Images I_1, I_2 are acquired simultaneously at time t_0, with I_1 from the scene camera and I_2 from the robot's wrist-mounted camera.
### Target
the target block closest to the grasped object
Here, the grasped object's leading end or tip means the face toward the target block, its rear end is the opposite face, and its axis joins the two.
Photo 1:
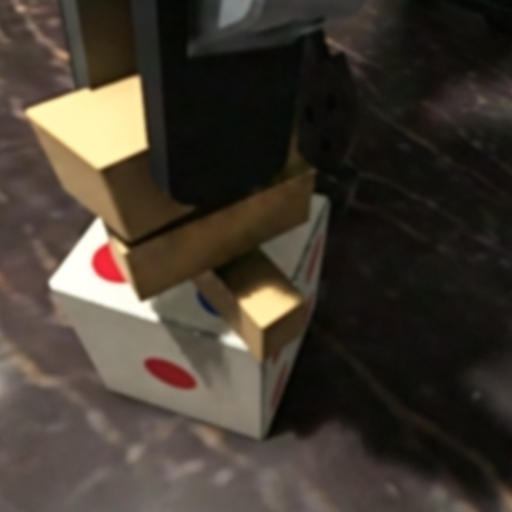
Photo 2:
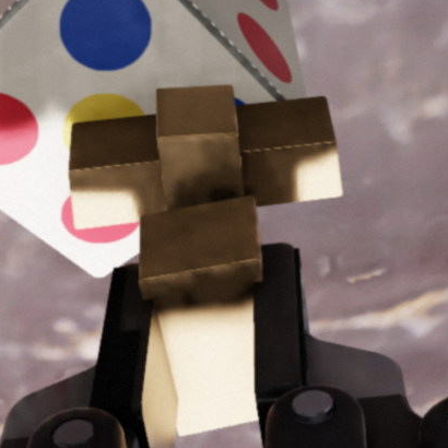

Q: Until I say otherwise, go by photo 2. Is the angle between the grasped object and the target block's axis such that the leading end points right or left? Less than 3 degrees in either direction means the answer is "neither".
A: neither
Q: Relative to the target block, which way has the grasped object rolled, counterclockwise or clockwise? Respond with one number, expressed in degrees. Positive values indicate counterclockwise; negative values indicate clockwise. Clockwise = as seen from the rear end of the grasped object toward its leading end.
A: 4
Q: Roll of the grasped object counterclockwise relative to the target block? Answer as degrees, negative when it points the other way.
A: 4
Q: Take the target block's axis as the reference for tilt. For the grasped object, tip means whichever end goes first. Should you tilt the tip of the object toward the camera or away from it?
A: away
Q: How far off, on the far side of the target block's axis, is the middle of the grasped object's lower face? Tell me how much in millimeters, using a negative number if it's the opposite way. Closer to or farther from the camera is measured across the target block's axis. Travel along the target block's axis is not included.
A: 5
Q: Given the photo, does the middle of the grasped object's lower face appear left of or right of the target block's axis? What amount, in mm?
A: 0 mm
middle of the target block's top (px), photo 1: [213, 187]
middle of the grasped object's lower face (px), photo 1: [186, 171]
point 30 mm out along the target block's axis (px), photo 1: [197, 23]
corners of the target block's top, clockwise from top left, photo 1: [90, 207], [281, 136], [319, 169], [124, 253]
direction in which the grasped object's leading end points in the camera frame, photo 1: [-0.05, 0.59, 0.80]
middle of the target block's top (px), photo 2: [209, 241]
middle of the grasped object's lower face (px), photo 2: [213, 287]
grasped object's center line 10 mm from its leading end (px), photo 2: [215, 332]
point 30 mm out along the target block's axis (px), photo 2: [219, 372]
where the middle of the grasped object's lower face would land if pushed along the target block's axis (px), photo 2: [211, 264]
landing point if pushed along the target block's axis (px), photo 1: [190, 195]
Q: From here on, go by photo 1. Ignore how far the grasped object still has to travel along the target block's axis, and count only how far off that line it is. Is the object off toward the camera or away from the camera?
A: toward the camera
